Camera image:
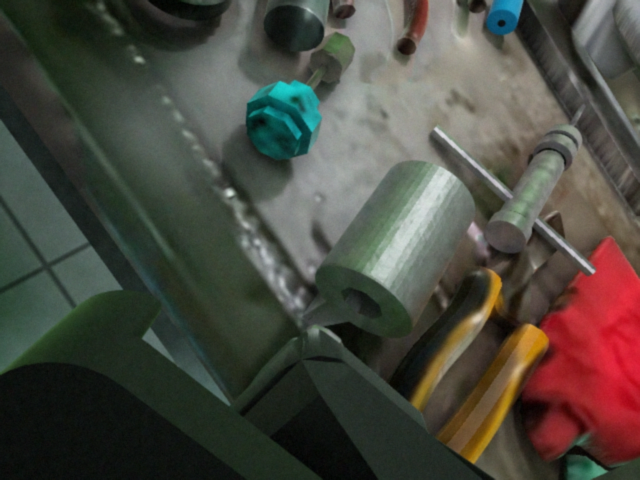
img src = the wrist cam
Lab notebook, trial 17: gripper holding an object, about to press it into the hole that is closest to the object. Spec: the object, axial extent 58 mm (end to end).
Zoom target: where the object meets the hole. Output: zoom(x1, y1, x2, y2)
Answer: zoom(290, 230, 420, 360)
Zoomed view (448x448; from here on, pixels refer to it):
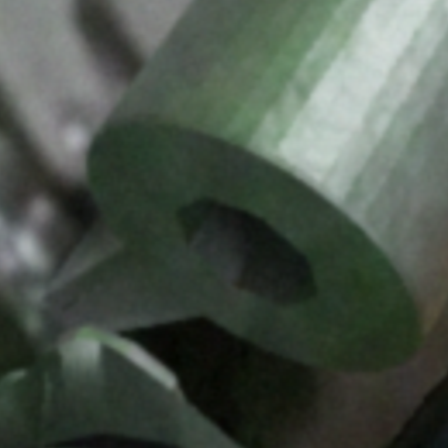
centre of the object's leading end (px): (128, 365)
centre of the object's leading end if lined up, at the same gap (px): (150, 402)
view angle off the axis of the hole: 64 degrees
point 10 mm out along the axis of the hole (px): (190, 339)
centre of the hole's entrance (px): (246, 252)
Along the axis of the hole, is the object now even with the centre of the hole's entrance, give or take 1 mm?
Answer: no
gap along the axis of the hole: 16.9 mm
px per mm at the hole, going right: 11.2
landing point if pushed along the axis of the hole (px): (228, 214)
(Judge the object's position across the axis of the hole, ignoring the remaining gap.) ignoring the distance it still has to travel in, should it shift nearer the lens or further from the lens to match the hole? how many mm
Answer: further from the lens, 4.4 mm
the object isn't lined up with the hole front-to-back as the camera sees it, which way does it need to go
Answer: back, away from the camera
